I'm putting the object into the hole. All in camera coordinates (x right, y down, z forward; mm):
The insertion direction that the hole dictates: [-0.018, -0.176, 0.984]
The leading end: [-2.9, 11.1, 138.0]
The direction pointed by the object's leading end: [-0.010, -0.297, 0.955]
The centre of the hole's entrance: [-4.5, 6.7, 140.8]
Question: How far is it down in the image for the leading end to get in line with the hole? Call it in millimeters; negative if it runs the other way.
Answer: -4

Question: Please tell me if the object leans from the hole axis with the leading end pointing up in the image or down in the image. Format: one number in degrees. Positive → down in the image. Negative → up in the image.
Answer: -7

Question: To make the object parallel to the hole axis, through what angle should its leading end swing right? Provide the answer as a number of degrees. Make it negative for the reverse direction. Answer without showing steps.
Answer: 0

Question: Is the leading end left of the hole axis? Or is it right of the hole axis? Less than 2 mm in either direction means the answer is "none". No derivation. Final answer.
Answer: none
